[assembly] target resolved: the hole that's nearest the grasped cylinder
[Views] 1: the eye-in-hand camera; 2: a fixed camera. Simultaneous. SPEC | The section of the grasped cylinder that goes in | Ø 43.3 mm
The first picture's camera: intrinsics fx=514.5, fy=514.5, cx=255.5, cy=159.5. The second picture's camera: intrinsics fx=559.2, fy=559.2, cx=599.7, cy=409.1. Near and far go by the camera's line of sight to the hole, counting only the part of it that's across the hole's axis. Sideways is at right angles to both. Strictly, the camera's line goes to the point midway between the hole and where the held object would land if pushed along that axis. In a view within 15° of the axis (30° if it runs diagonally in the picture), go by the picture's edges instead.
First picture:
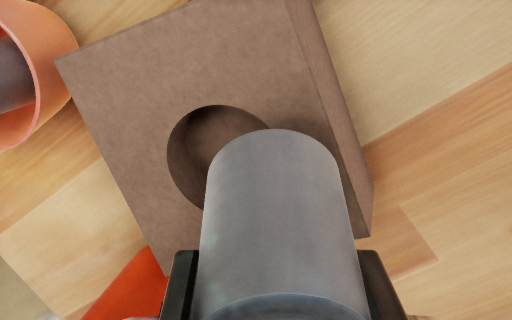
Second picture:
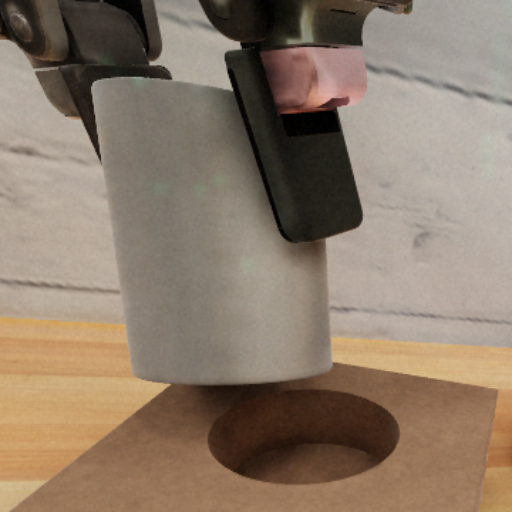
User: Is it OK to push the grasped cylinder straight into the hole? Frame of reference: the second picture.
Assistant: Not yet. Swing the grasped cylinder's back end 19 degrees toward the viewer, pivoting on its leading end. Shift the grasped cylinder 15.0 mm to the right and 13.3 mm toward the viewer. Then push it straight in.
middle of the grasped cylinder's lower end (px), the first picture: (273, 182)
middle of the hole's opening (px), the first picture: (225, 164)
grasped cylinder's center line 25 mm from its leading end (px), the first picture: (276, 238)
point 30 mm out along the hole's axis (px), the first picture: (196, 205)
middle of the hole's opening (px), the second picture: (310, 431)
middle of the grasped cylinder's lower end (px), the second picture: (240, 369)
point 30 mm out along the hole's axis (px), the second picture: (307, 327)
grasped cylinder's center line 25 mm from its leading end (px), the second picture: (230, 270)
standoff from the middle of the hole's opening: 11.6 mm
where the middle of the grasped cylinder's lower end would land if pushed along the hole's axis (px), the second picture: (243, 408)
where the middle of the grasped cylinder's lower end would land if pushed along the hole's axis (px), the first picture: (280, 166)
